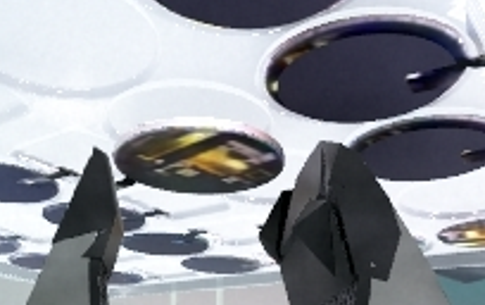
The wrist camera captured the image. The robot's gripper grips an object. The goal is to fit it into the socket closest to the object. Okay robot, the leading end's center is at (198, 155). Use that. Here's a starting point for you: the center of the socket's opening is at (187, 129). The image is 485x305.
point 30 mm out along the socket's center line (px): (183, 235)
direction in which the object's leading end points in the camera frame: [0.04, -0.83, 0.56]
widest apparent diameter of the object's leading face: 171 px
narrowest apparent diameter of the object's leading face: 69 px
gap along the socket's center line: 10.1 mm
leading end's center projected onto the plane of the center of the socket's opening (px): (199, 121)
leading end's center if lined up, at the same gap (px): (186, 162)
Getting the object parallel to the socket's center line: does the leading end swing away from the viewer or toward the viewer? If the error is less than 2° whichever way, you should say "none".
none
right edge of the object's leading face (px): (283, 158)
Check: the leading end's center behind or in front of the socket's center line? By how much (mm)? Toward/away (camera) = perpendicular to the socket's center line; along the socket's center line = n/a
5.7 mm in front
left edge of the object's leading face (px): (114, 151)
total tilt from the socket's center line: 0°
